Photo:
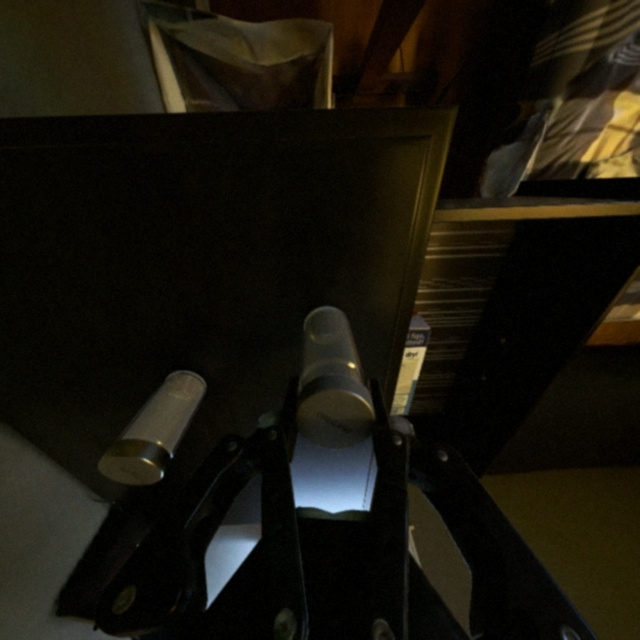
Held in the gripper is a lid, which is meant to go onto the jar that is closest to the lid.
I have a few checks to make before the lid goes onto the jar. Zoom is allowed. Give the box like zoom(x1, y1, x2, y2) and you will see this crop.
zoom(270, 330, 390, 450)
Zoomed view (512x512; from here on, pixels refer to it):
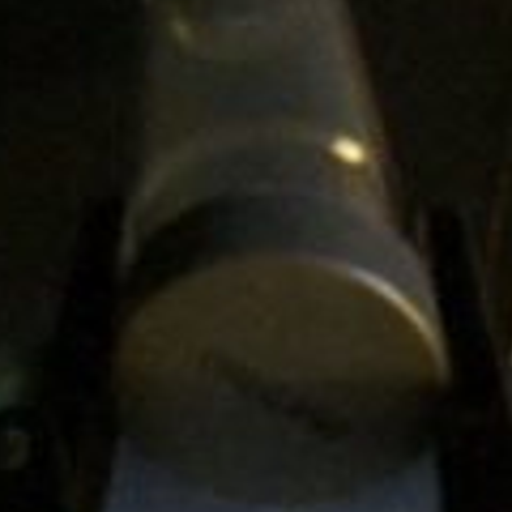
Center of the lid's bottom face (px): (274, 316)
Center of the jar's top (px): (265, 235)
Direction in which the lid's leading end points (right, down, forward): [0.06, -0.38, 0.92]
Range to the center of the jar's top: 15.0 cm
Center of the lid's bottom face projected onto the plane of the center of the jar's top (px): (266, 236)
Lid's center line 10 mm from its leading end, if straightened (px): (281, 379)
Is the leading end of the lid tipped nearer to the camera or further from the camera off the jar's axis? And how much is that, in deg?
Further, 9°
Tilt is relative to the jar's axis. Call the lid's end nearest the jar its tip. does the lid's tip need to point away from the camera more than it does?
no
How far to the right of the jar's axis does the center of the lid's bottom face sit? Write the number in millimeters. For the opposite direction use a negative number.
0.1
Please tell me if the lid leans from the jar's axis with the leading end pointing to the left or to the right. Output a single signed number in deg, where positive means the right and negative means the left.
5
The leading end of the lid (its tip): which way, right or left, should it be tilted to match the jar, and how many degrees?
Left, 5°
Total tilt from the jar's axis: 10°
